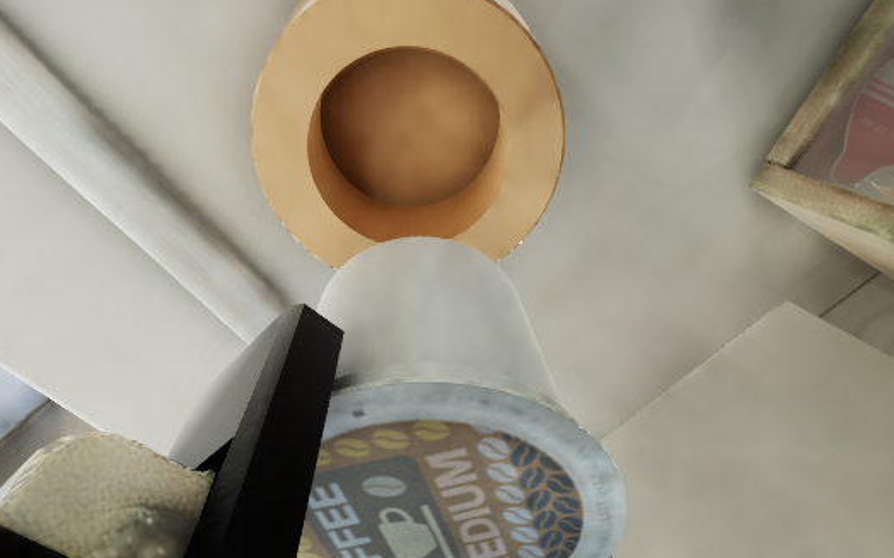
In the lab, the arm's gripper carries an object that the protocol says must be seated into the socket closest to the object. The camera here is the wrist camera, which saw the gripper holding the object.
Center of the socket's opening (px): [408, 156]
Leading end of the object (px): [420, 325]
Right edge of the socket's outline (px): [508, 159]
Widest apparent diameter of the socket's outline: 203 px
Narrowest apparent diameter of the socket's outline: 199 px
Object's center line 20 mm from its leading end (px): [421, 400]
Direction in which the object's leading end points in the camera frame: [-0.02, -0.64, 0.77]
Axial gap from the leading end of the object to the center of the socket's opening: 34.4 mm
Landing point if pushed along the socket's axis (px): [420, 236]
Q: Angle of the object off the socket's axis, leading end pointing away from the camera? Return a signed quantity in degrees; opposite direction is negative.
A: 0
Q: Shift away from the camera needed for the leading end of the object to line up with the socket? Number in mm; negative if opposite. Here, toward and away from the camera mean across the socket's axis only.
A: -17.8
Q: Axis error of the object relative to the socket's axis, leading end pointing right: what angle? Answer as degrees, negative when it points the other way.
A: -1
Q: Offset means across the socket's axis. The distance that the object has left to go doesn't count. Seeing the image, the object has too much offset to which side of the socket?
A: The right
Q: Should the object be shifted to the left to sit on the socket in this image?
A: Yes
